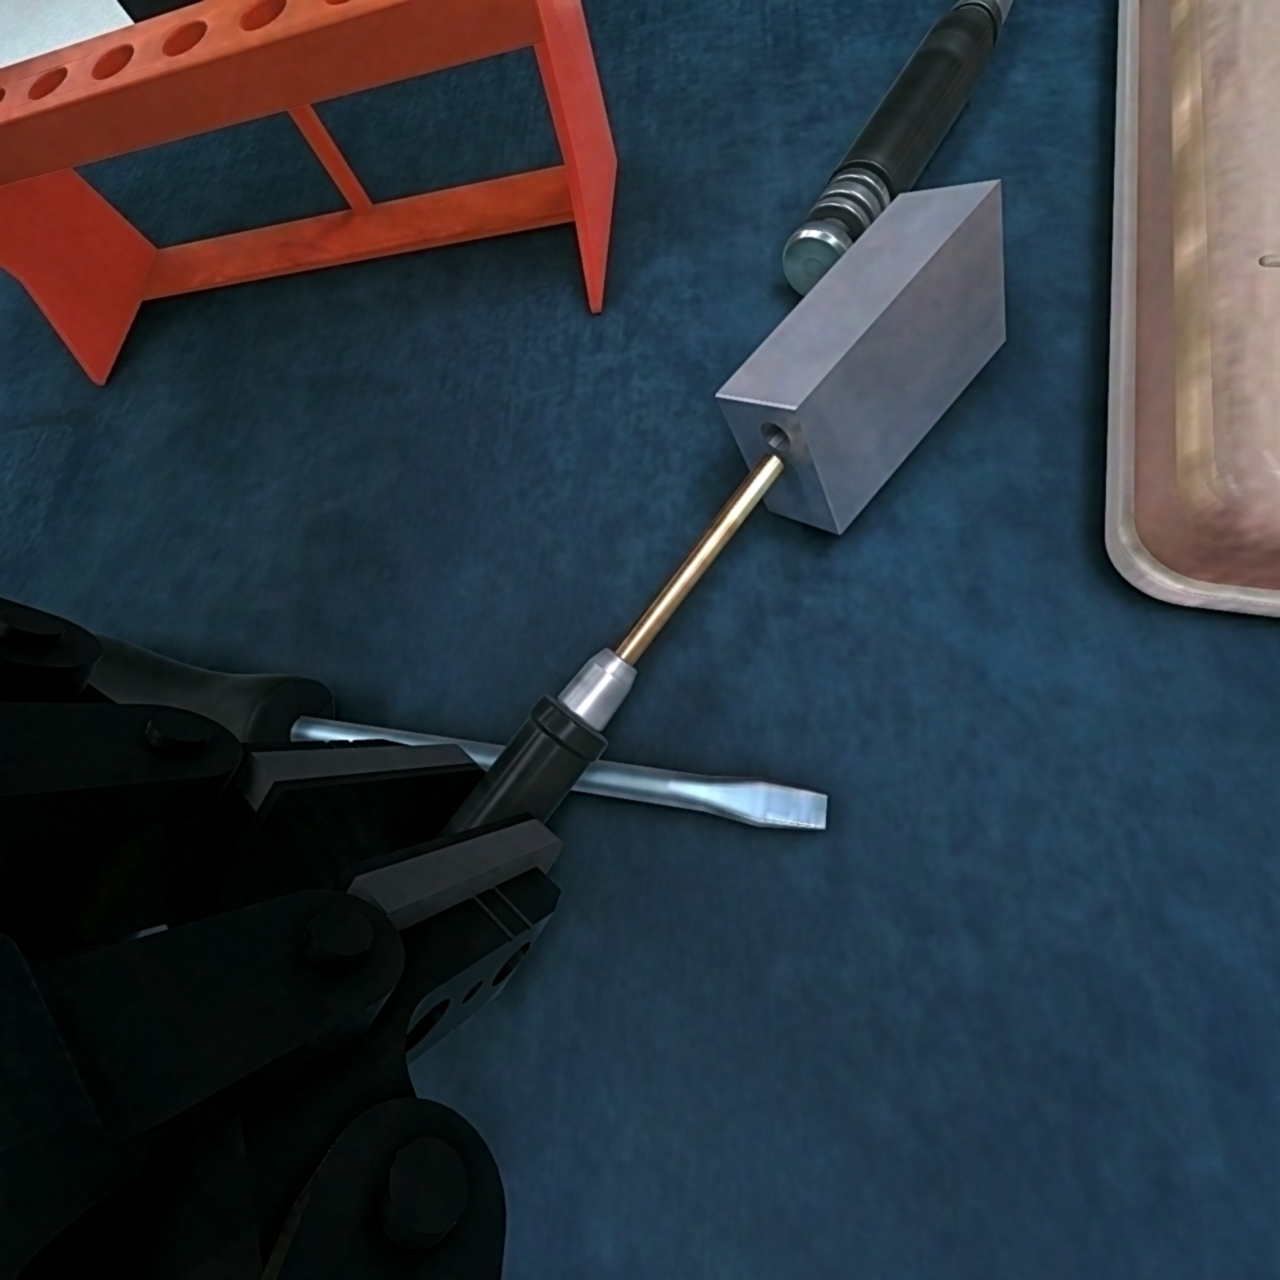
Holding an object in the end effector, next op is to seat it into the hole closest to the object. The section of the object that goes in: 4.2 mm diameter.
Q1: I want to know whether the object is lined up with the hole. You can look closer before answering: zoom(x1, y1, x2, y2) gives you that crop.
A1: zoom(670, 380, 870, 580)
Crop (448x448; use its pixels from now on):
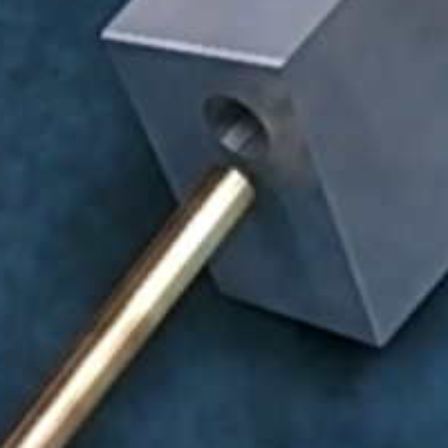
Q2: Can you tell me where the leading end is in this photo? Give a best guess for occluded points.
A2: (239, 174)
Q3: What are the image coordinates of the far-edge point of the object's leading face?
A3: (230, 183)
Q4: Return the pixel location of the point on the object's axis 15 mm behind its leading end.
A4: (124, 323)
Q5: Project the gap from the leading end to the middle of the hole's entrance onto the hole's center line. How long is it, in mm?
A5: 1.3 mm
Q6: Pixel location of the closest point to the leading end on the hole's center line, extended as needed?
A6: (225, 140)
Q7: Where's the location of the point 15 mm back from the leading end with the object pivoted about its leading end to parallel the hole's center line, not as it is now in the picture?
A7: (115, 313)
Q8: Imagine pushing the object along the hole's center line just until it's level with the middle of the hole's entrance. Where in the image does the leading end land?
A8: (249, 162)
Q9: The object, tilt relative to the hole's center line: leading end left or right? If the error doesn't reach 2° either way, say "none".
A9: Left
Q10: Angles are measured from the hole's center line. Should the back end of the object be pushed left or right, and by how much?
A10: Left, 4°
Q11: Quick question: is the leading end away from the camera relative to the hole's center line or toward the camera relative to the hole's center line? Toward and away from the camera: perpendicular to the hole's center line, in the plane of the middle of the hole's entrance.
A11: Away
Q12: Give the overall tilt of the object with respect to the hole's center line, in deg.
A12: 4
